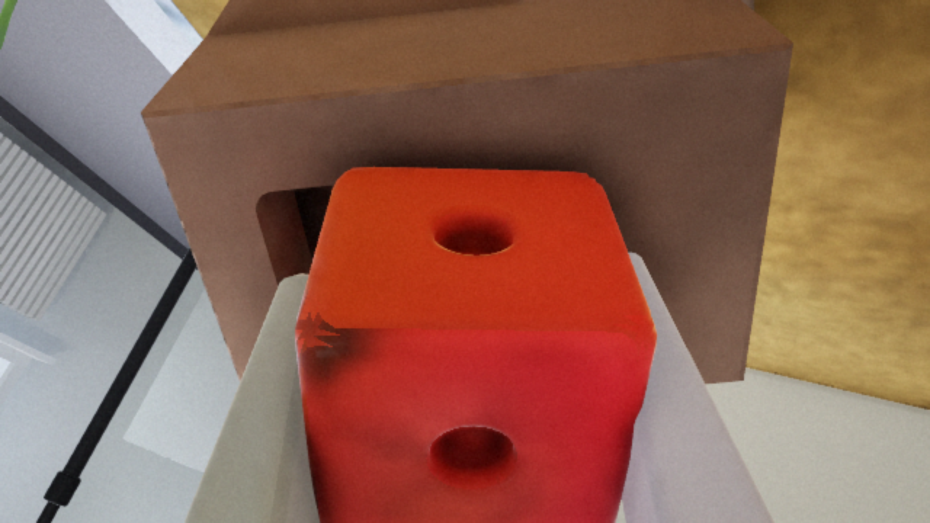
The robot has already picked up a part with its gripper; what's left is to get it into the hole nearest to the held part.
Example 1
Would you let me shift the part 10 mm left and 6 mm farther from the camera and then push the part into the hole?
Not yet. Roll the part 8 degrees counterclockwise, as seen from its rear end. Then make that move, and push it straight in.

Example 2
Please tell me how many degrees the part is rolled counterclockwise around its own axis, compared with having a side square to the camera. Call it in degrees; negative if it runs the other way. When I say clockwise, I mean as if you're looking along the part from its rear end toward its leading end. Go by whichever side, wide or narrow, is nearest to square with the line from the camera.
-4

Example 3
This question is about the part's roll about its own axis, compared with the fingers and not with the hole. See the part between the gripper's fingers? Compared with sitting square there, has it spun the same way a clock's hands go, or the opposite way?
It has spun the same way as a clock's hands, by 6°.

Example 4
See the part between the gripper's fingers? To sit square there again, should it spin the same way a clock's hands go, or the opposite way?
It should spin the opposite way to a clock's hands, by 6°.
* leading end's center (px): (465, 272)
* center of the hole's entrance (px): (396, 284)
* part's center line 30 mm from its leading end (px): (471, 432)
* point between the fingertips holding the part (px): (463, 308)
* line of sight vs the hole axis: 36 degrees
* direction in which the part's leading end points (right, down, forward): [-0.02, -0.55, 0.84]
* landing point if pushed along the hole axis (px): (464, 254)
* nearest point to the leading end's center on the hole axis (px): (395, 302)
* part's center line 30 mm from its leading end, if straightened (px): (471, 435)
